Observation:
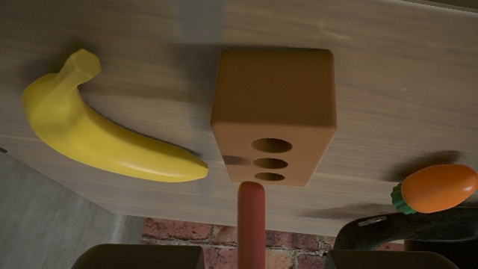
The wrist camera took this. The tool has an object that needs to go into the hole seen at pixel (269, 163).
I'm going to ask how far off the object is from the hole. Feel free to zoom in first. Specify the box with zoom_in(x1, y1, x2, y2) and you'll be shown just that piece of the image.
zoom_in(170, 70, 350, 250)
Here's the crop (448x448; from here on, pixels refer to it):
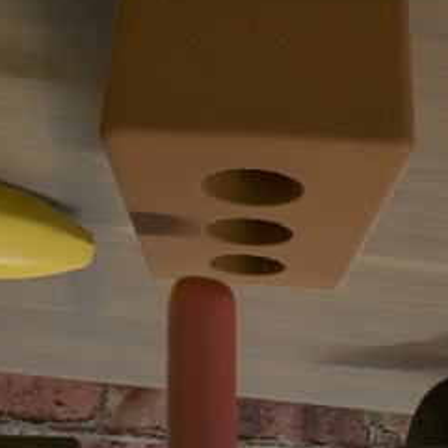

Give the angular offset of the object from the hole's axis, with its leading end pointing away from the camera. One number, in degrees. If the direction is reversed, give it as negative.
2
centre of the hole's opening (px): (248,232)
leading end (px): (201,279)
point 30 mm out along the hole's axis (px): (241,367)
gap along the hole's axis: 0.0119 m
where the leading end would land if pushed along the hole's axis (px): (205,227)
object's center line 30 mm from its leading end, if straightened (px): (191,421)
